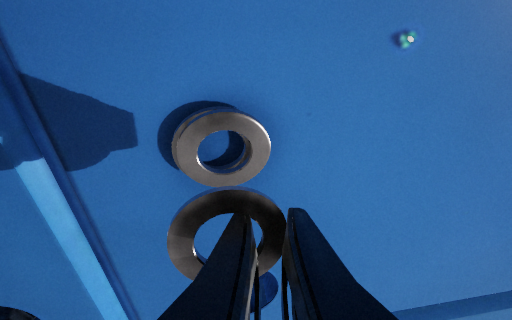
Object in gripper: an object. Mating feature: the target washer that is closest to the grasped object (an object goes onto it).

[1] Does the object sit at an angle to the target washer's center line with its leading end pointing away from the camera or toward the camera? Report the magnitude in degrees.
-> Away, 10°
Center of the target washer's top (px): (224, 153)
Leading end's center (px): (228, 236)
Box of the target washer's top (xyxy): [176, 113, 270, 188]
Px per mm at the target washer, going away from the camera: 2.5
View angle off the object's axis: 39°
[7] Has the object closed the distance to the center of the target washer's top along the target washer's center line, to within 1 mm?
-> No
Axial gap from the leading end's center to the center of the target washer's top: 34 mm
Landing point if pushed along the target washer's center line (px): (218, 154)
